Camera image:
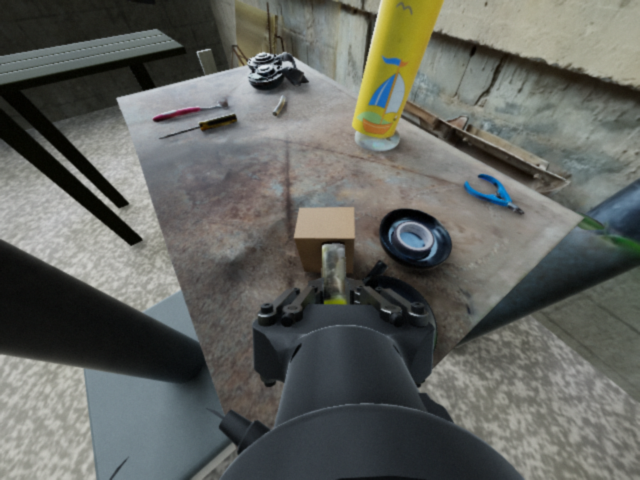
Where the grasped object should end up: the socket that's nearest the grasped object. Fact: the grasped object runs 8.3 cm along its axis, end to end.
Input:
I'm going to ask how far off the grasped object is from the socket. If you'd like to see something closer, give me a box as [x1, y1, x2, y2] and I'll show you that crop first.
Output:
[280, 210, 390, 320]
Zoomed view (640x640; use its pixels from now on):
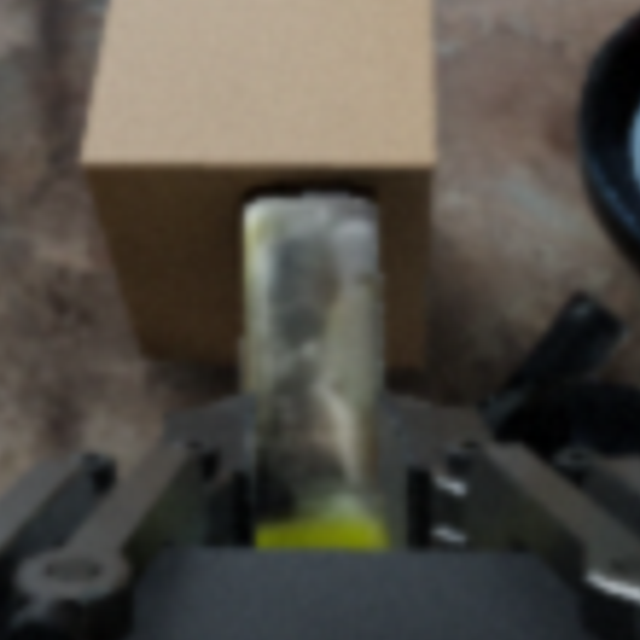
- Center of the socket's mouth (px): [309, 204]
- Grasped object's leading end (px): [308, 208]
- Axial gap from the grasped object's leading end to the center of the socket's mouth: 4 mm
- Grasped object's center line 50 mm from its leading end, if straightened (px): [294, 455]
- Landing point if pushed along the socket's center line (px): [309, 191]
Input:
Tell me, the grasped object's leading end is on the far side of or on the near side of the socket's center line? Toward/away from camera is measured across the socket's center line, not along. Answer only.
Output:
Near side
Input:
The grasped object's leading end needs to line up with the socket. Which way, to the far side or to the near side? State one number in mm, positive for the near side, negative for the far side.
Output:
-4
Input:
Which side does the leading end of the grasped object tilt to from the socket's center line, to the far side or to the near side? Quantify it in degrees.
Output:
Near side, 5°
